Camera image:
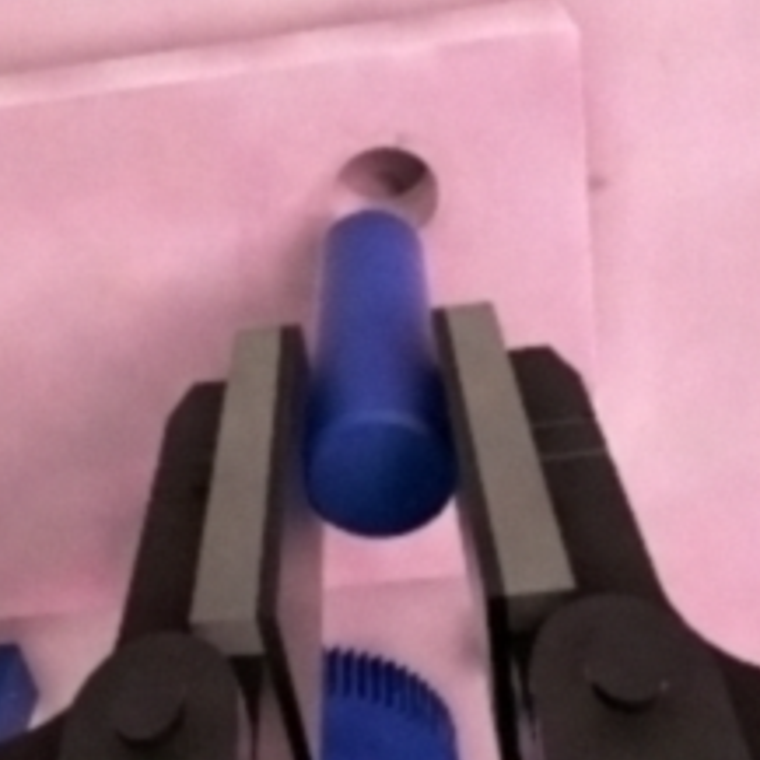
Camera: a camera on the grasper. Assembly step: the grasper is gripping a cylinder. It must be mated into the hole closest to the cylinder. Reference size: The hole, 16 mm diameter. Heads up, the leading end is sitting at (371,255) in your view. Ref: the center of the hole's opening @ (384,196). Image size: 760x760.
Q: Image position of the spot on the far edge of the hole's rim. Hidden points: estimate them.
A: (388,242)

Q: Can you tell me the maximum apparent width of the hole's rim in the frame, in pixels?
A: 106

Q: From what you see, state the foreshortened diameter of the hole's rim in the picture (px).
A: 93

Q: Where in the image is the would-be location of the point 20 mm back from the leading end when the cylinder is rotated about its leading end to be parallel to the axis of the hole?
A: (376,338)

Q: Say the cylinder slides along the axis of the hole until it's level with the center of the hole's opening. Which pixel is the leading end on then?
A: (370,230)

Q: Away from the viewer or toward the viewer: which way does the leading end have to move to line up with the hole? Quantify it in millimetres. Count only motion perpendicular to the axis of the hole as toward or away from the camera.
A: 5.6 mm toward

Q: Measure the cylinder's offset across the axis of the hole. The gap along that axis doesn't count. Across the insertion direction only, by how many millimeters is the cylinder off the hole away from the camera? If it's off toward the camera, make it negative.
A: +5.6 mm

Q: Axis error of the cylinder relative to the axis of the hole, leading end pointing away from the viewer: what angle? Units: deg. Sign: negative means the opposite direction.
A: +5
